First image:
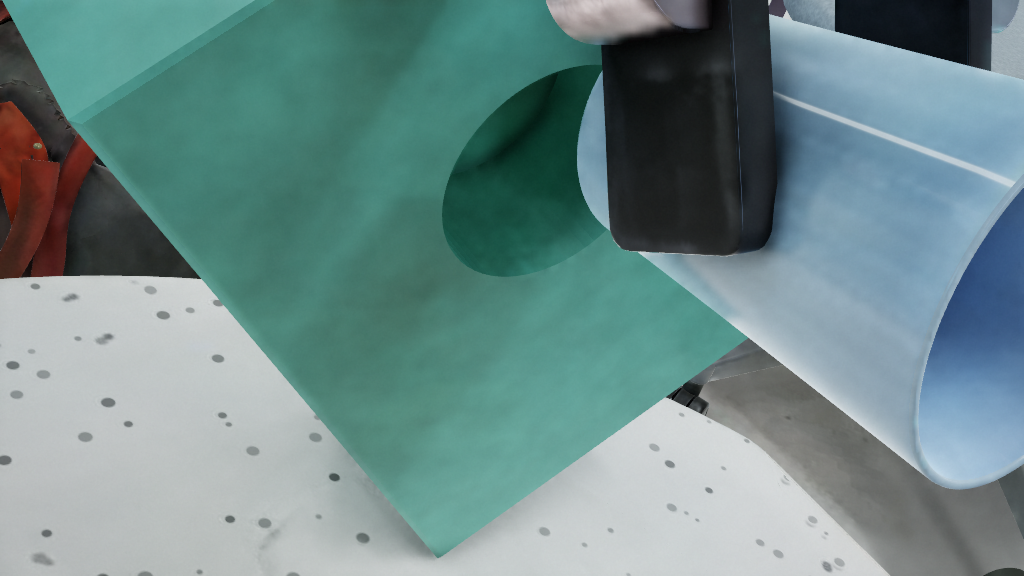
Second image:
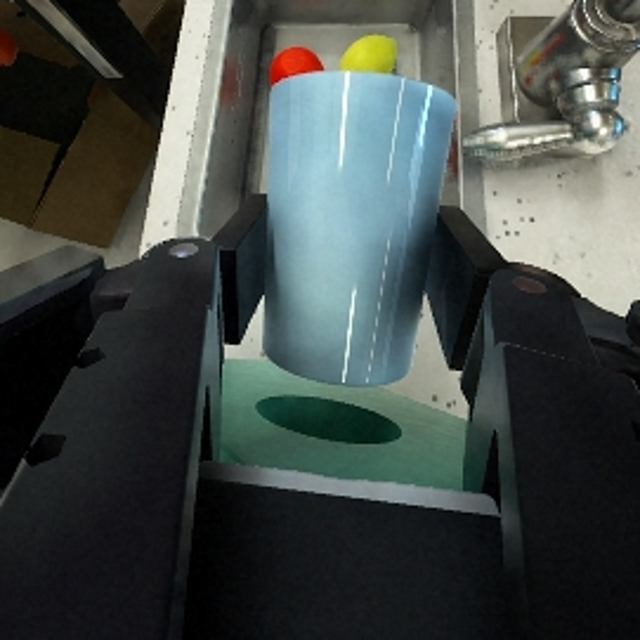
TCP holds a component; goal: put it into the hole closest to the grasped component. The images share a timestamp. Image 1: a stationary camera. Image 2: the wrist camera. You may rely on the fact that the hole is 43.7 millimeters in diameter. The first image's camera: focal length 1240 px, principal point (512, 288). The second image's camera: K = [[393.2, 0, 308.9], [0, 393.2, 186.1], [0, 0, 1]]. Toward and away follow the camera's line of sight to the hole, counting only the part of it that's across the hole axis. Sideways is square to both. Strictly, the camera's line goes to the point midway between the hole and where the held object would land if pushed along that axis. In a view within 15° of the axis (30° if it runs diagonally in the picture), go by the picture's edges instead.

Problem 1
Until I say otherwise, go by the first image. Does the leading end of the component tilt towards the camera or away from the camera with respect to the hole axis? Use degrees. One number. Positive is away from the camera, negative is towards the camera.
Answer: +6
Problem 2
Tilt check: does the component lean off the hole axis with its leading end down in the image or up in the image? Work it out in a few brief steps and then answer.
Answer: Leading end at (672, 121)
50 mm back along its center line: (940, 254)
If it were straight, that would be at (900, 329)
The difference has a component of 79.8 px up in the image
At about 8.1 px/mm, that's 79.8 / 8.1 = 9.9 mm
Its back end leans asin(9.9 / 50) = 11° that way, so its leading end points down in the image
=> Down
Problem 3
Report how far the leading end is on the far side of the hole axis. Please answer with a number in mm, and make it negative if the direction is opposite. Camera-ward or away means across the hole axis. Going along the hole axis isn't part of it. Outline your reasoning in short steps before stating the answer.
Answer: The first image: leading end at (672, 121), hole at (554, 176)
The second image: leading end at (335, 354), hole at (327, 416)
Let g be the gap along the axis, d the offset away from the first image's camera, and s the offset downward in the first image
s ≈ -19.6 mm
In the first image it looks 6.3 mm out along the axis: 0.77 g + 0.64 d + 0.04 s = 6.3
In the second image it looks 0.1 mm across the axis (right is positive): -0.84 d + 0.54 s = 0.1
Solving: g = 19.8 mm, d = -12.7 mm
=> -12.7
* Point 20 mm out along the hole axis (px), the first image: (618, 245)
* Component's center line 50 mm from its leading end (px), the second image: (354, 162)
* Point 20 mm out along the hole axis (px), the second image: (336, 345)
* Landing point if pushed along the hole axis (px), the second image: (325, 441)
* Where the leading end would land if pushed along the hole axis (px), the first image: (600, 56)
